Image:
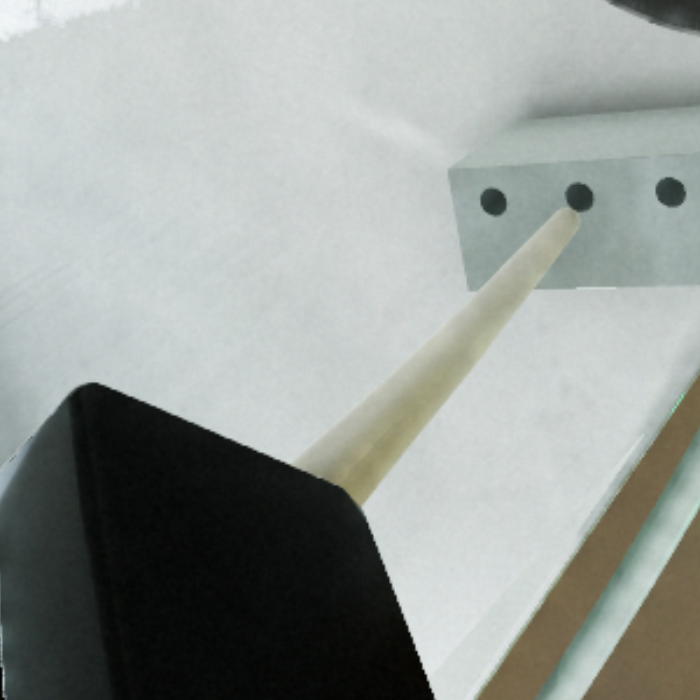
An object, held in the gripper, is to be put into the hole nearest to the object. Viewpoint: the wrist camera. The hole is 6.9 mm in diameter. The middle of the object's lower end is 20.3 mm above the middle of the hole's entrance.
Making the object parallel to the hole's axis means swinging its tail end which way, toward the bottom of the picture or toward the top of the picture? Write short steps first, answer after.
Leading end at (567, 221)
50 mm back along its center line: (538, 252)
If it were straight, that would be at (477, 310)
The difference has a component of 62.3 px toward the top of the picture
At about 5.39 px/mm, that's 62.3 / 5.39 = 11.6 mm
Its tail end leans asin(11.6 / 50) = 13° that way, so its leading end points toward the bottom of the picture
Answer: down
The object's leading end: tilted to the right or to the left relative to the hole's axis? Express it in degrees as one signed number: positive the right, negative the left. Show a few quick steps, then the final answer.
Leading end at (567, 221)
50 mm back along its center line: (538, 252)
If it were straight, that would be at (477, 310)
The difference has a component of 55.6 px to the right
At about 5.32 px/mm, that's 55.6 / 5.32 = 10.5 mm
Its tail end leans asin(10.5 / 50) = 12° that way, so its leading end points to the left
Answer: -12
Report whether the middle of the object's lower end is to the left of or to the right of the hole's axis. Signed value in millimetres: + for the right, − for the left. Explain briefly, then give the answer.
Leading end at (567, 221), hole at (579, 197)
Gap along the axis ≈ 20.3 mm
Pushed straight in, it lands at (595, 192)
Its miss has a component of 16.4 px to the right
Scale that way ≈ 4.22 px/mm
Offset = 16.4 / 4.22 = 3.9 mm
Answer: +3.9
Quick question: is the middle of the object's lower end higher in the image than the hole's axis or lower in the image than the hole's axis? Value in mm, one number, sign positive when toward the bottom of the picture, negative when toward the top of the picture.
-1.7
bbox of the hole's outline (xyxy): [565, 182, 593, 211]
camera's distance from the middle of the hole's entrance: 31.0 cm
